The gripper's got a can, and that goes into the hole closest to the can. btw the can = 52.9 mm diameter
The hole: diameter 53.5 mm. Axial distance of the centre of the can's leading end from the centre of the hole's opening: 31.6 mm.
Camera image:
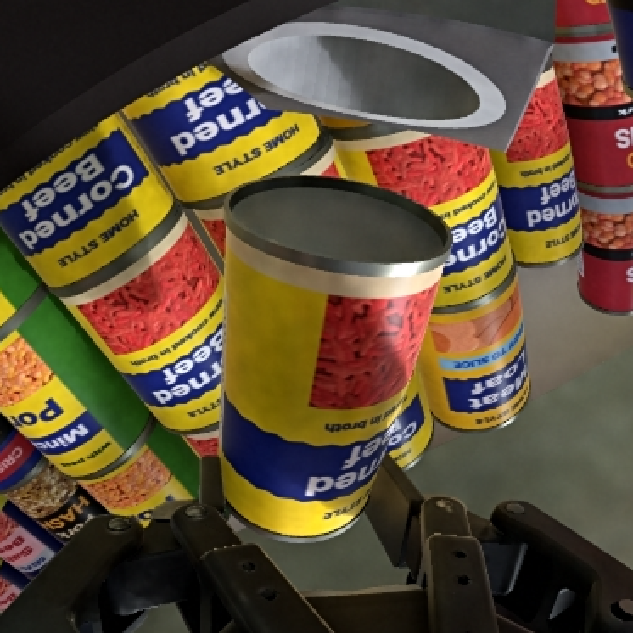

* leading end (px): (339, 210)
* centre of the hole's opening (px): (363, 82)
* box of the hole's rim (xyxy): [248, 35, 480, 120]
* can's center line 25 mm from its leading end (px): (326, 303)
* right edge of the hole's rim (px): (476, 111)
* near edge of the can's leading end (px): (333, 258)
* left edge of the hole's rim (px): (249, 65)
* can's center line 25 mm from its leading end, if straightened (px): (318, 315)
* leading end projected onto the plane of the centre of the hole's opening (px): (361, 82)
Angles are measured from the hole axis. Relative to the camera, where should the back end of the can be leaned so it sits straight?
Toward the camera
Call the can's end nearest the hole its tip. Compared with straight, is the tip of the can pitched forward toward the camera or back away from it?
The tip is pitched forward toward the camera.
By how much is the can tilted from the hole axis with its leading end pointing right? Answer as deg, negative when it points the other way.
-2.8
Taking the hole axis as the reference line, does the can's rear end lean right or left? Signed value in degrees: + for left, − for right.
-2.8
